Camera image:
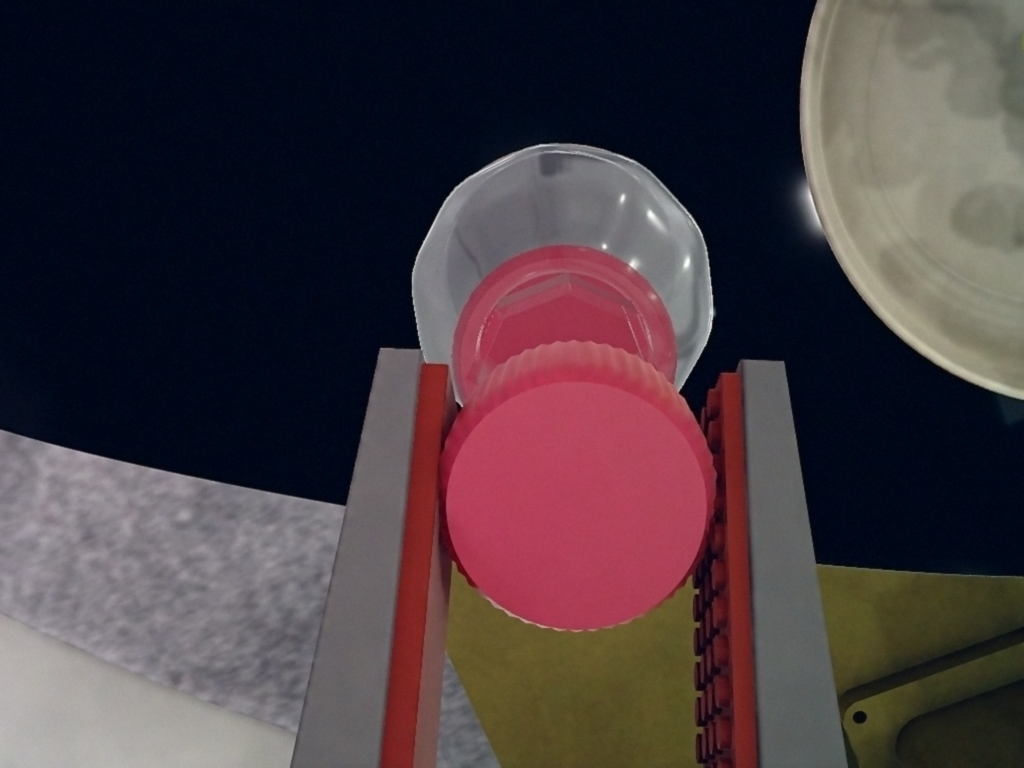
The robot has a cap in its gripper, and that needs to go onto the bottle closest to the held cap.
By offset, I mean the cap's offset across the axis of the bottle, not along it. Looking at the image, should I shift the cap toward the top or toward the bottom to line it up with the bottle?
Shift it toward the top of the image.
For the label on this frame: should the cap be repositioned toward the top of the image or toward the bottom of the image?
Top
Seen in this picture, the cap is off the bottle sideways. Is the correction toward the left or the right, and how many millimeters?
Toward the left, 1.2 mm
